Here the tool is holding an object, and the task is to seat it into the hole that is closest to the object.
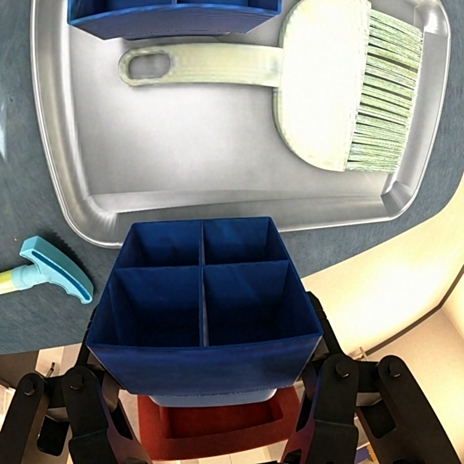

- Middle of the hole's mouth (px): (213,379)
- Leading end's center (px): (210,351)
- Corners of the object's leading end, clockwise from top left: (158,309), (257,304), (279,398), (148,406)
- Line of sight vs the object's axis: 29°
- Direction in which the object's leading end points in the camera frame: [-0.01, 0.84, 0.54]
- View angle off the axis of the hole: 18°
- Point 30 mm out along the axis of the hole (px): (210,360)
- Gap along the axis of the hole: 21.6 mm
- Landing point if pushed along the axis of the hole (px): (212,366)
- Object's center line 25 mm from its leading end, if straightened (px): (207,328)
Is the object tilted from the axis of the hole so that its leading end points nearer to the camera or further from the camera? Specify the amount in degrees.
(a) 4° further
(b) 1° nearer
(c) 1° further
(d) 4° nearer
d
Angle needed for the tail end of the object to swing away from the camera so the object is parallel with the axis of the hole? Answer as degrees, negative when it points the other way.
-4
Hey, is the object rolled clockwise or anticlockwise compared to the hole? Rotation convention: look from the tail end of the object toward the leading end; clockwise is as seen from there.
Clockwise
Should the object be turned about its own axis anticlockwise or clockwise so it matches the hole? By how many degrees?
6° anticlockwise
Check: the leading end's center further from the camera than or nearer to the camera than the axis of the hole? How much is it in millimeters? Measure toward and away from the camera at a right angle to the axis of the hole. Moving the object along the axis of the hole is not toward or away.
8.6 mm further
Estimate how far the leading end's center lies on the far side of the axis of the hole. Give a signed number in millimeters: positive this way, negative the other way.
+8.6
